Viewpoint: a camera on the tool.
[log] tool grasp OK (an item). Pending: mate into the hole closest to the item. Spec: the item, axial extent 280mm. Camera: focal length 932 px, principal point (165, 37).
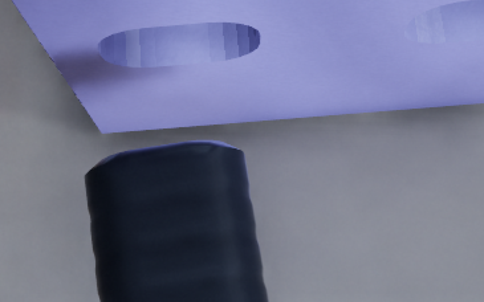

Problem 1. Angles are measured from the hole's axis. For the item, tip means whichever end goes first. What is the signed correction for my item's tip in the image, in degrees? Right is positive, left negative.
4.6°
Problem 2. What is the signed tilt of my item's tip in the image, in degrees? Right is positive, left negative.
-4.6°
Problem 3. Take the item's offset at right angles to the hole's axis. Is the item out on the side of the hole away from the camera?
Yes
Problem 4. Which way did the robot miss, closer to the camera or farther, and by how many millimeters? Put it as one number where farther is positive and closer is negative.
+3 mm
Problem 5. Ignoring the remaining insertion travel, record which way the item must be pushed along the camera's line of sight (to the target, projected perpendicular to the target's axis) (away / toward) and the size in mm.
Toward, 3 mm
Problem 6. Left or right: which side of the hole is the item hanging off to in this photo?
left
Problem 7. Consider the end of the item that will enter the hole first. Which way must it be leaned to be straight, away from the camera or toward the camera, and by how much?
Toward the camera, 4.2°
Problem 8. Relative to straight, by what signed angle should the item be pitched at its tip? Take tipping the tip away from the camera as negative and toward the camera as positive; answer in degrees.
+4.2°
